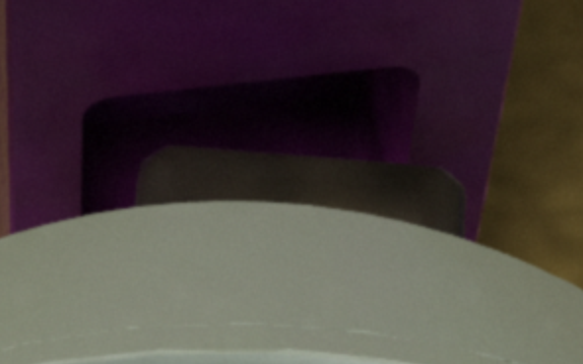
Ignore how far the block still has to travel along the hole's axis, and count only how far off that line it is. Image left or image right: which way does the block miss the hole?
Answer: Image right
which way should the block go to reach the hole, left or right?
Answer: left
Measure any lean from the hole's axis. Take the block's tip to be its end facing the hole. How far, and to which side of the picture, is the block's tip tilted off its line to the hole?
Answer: 12° to the right
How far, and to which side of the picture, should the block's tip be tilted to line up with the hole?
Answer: 12° to the left
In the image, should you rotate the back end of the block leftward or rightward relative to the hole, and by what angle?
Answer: Rightward, 12°
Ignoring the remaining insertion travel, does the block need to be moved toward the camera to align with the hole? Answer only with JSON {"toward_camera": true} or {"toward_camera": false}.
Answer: {"toward_camera": false}
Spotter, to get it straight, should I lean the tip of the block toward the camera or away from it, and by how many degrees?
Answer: Toward the camera, 4°
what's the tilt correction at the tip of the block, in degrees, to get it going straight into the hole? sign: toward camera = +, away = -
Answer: +4°
